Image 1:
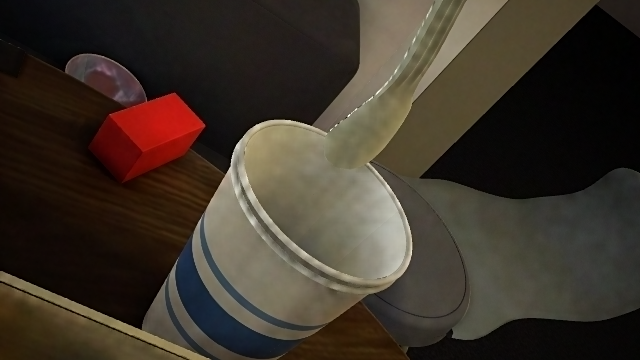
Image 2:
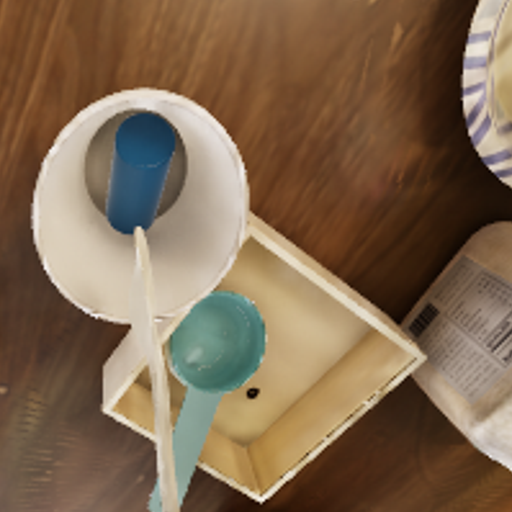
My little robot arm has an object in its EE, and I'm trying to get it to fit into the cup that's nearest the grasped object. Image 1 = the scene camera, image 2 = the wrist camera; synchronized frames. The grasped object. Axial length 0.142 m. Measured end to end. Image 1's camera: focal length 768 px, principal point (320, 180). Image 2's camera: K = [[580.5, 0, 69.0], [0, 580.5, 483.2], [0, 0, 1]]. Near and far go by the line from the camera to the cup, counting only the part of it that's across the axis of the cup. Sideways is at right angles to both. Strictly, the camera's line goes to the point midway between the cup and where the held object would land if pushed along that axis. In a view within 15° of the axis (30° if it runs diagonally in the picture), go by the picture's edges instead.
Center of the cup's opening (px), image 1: (330, 196)
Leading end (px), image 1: (352, 167)
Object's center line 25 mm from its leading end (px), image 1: (374, 131)
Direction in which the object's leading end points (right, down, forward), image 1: [-0.29, 0.53, 0.80]
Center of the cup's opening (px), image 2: (137, 221)
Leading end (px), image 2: (140, 244)
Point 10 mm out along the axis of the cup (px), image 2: (138, 227)
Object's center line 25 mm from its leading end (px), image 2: (146, 290)
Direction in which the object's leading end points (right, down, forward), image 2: [-0.02, -0.87, 0.49]
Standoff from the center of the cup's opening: 19.5 mm
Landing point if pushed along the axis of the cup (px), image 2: (139, 231)
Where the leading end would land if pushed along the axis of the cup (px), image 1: (324, 197)
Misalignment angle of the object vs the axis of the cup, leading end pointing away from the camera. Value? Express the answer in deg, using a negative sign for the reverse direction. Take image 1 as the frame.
22
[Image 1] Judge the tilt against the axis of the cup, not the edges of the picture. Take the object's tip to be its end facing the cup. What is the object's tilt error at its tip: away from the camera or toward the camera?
The tip is off by 22° away from the camera.
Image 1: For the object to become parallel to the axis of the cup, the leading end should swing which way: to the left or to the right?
Left
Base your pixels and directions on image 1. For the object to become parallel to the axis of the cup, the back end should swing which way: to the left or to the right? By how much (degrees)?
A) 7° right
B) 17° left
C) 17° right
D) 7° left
A
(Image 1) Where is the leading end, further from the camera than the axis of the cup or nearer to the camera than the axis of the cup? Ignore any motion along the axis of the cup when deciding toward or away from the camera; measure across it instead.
Nearer
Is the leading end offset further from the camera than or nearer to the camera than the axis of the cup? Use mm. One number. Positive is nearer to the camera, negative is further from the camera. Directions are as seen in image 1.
3.7
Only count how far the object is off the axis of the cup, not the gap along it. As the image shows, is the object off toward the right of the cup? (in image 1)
No
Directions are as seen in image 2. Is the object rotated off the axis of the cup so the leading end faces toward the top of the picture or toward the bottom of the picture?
Up
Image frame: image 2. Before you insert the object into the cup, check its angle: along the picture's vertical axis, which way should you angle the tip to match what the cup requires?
Down
